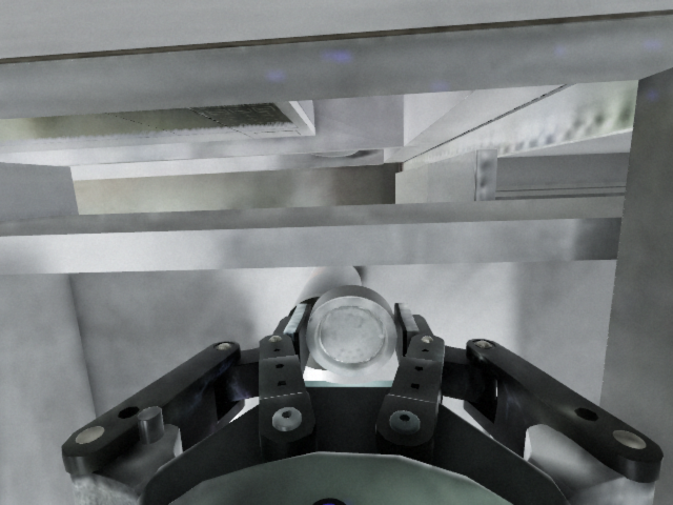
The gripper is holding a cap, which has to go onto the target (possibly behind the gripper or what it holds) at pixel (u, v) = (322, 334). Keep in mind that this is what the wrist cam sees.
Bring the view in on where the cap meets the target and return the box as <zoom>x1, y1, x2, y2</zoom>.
<zoom>270, 230, 480, 440</zoom>
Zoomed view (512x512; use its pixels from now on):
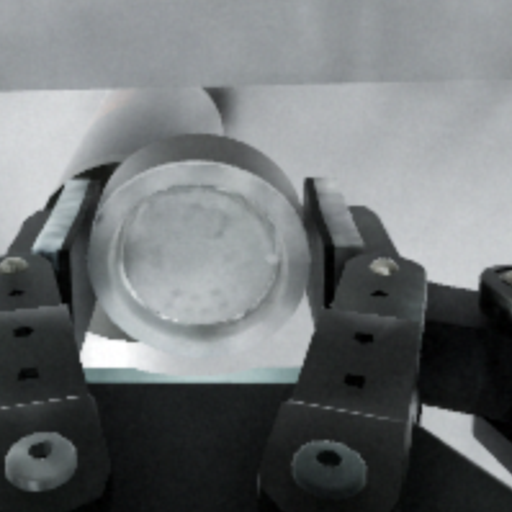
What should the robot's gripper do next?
Tilt the cap's rear end 7 deg toward the viewer, pivoting on its leading end. Move the cap 13.6 mm to the left and 11.3 mm away from the viewer. Then slide it straight on.
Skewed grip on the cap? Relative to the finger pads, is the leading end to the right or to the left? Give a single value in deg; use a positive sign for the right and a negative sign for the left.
0
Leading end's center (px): (199, 228)
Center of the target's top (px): (129, 253)
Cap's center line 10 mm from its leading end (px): (198, 256)
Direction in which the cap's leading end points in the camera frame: [0.06, -0.31, 0.95]
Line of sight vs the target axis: 25 deg
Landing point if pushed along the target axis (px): (200, 211)
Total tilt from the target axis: 7 deg
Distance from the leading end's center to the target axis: 17.7 mm
